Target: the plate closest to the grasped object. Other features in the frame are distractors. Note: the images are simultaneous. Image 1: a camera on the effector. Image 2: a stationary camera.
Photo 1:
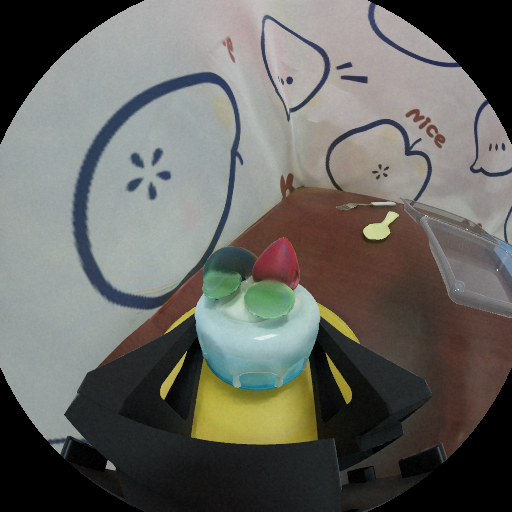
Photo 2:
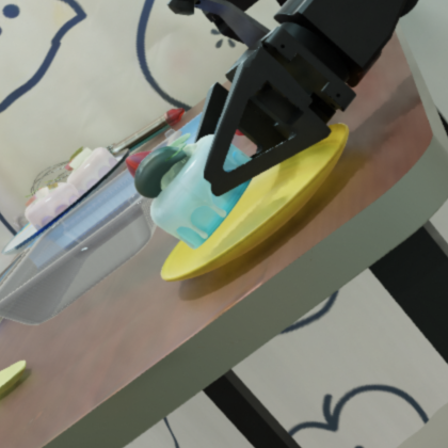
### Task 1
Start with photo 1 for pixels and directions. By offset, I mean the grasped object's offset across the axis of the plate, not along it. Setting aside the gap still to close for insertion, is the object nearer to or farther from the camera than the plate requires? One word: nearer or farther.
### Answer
farther
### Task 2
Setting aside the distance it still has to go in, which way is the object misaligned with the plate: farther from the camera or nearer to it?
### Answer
Farther
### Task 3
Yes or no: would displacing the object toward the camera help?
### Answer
Yes
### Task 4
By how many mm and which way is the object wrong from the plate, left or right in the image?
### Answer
5.0 mm right
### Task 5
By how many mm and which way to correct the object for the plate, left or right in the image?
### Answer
5.0 mm left
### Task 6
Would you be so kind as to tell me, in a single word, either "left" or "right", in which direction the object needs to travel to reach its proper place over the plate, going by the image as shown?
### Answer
left
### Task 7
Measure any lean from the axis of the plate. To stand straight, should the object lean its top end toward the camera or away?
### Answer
toward
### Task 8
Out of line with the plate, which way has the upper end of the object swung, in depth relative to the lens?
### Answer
Away from the lens
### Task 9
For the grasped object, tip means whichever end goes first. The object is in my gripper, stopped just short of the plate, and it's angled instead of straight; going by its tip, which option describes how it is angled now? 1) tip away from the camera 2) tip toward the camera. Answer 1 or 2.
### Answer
2
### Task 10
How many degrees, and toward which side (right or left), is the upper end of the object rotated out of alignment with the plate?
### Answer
7° to the right
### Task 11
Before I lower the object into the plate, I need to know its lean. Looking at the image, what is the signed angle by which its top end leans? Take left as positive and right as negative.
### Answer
-7°
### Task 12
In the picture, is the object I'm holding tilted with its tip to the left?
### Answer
Yes
